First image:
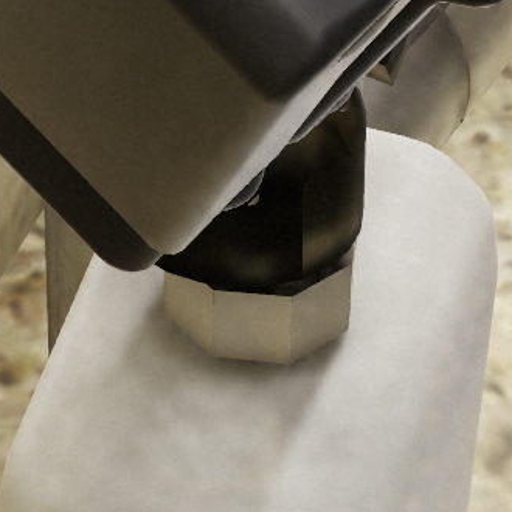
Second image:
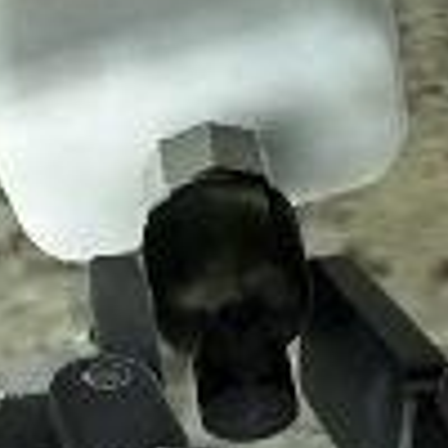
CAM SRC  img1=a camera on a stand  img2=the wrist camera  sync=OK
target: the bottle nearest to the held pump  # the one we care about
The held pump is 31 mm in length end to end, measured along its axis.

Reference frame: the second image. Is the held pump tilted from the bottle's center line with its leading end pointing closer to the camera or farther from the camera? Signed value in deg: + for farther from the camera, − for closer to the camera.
-1
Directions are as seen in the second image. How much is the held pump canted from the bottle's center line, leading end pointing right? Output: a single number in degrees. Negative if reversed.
1
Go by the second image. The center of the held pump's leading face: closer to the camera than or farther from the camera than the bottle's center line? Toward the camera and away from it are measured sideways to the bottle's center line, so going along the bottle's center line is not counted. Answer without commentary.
Farther
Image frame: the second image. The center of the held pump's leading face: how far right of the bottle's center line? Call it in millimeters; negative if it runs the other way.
0.2
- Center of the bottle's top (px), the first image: [261, 229]
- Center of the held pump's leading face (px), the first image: [232, 207]
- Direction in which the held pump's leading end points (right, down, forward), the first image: [0.02, 0.75, 0.66]
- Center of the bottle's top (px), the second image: [214, 212]
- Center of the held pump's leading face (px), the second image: [219, 234]
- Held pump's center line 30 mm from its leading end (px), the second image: [249, 413]
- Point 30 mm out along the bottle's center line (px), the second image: [246, 385]
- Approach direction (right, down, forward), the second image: [-0.03, -0.74, 0.67]
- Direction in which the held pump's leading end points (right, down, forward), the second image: [-0.02, -0.76, 0.65]
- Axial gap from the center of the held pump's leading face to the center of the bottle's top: 2.0 mm
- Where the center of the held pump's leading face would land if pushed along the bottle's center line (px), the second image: [217, 224]
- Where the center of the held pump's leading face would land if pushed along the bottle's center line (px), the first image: [232, 222]
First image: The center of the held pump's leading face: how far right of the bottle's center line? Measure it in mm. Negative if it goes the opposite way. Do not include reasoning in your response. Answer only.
-2.9
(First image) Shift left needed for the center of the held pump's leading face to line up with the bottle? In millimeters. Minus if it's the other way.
-2.9
